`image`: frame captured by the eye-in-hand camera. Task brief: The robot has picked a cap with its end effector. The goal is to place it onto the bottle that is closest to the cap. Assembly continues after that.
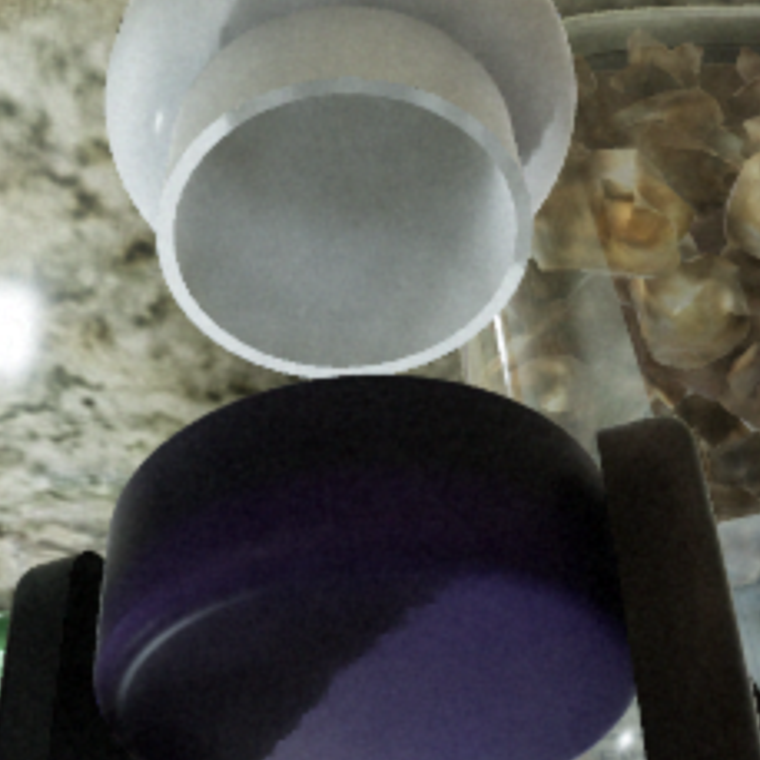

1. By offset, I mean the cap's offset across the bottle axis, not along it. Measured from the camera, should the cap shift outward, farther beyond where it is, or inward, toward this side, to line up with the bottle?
Inward
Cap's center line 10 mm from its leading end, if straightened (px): (367, 661)
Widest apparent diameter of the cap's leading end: 504 px
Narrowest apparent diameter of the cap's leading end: 310 px
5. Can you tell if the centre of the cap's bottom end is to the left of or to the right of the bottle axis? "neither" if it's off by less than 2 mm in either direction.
neither
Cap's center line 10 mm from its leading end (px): (370, 662)
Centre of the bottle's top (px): (345, 243)
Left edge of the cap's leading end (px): (113, 569)
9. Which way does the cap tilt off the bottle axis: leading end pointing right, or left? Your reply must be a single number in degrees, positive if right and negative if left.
-1.5
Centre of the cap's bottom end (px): (362, 553)
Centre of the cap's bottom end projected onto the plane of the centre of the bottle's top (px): (353, 323)
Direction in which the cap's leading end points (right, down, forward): [-0.09, -0.81, 0.59]
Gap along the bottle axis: 27.8 mm
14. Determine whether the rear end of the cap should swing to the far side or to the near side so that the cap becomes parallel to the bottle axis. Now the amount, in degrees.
0.3° to the near side
